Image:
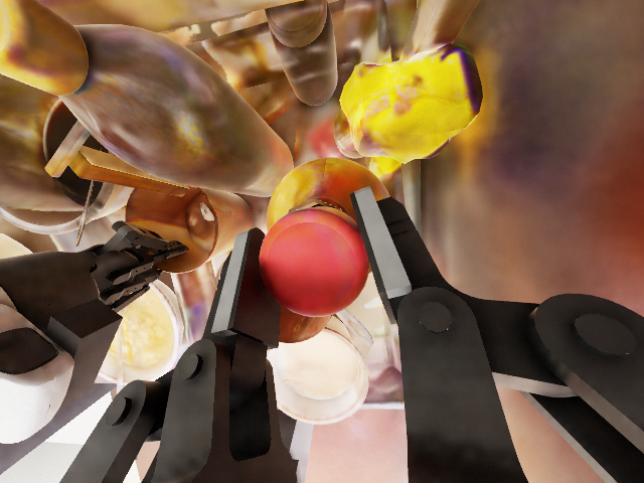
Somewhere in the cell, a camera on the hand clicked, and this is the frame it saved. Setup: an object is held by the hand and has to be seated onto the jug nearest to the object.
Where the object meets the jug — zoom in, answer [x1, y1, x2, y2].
[260, 150, 430, 320]
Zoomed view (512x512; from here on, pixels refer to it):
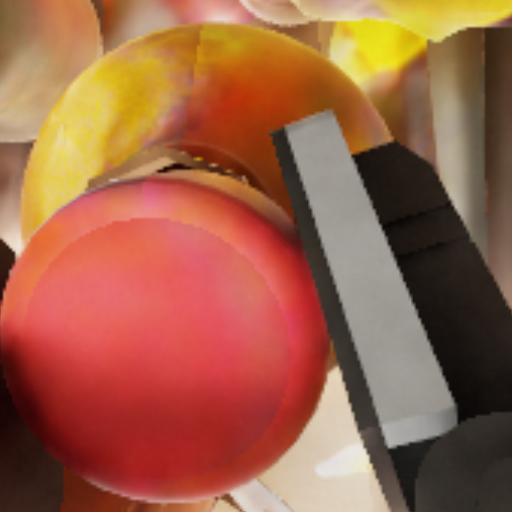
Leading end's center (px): [188, 303]
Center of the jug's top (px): [166, 254]
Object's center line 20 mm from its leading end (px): [158, 348]
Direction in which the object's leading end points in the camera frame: [0.16, -0.19, 0.97]
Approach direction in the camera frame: [0.12, -0.15, 0.98]
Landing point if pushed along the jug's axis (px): [191, 297]

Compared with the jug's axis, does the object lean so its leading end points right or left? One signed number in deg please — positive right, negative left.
2

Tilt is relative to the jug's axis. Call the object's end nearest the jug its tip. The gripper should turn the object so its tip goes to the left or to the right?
So the tip goes to the left.

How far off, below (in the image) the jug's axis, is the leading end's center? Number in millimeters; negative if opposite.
6.1

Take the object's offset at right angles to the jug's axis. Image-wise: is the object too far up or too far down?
Too far down

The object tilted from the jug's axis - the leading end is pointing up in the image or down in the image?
Up
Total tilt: 3 degrees
